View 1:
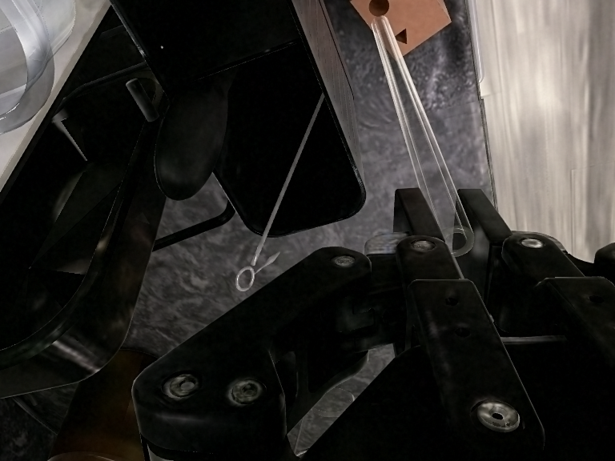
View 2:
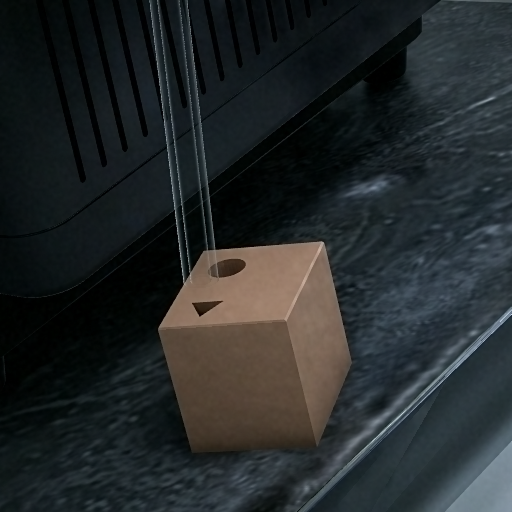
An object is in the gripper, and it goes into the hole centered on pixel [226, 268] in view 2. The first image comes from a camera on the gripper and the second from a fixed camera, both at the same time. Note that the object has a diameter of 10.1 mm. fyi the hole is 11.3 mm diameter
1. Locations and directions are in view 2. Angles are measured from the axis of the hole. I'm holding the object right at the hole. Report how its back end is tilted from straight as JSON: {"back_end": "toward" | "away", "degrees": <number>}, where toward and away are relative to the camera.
{"back_end": "away", "degrees": 2}
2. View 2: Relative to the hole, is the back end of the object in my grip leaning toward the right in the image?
Yes
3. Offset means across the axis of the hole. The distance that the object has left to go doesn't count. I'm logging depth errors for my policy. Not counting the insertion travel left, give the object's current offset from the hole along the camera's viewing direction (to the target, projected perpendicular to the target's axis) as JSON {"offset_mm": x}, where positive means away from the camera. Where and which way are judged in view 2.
{"offset_mm": -6}
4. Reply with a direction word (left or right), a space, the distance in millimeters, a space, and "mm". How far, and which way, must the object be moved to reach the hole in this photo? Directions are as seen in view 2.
right 8 mm
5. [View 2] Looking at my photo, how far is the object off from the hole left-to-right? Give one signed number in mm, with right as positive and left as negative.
-8 mm
